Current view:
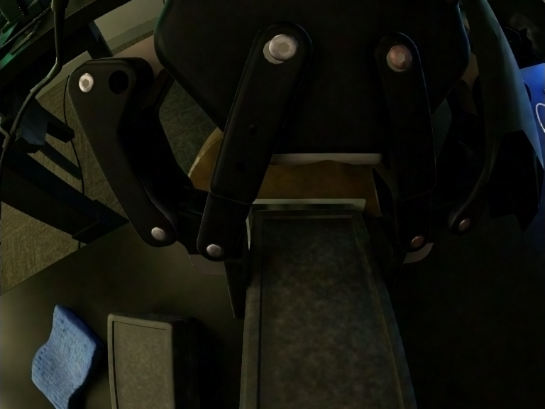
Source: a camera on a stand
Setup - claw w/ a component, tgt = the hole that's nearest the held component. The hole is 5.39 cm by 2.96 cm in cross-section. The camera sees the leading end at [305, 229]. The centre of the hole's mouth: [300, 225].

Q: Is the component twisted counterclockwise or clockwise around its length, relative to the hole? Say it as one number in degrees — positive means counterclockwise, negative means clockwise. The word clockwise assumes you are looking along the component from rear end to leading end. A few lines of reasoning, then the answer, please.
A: Across its leading end, its midline runs from [255, 229] to [353, 227]
Matched to the hole, that would run from [255, 229] to [353, 227]
So it's rolled about 0°
So: 0
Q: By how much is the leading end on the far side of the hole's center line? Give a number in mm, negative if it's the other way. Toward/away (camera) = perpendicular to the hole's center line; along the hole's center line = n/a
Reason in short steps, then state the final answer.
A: Leading end at [305, 229], hole at [300, 225]
Gap along the axis ≈ 3.2 mm
Pushed straight in, it lands at [305, 224]
Its miss has a component of 0.2 px closer to the camera
Scale that way ≈ 1.38 px/mm
Offset = 0.2 / 1.38 = 0.1 mm
So: -0.1
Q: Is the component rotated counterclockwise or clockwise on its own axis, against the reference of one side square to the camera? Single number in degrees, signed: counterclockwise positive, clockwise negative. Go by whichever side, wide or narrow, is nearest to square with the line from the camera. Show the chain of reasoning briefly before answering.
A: Across its leading end, its midline runs from [255, 229] to [353, 227]
Square to the camera, that would run from [256, 235] to [354, 221]
So it's rolled about 10° clockwise
So: -10
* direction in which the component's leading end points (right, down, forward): [0.00, -0.63, 0.78]
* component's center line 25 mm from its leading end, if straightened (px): [310, 268]
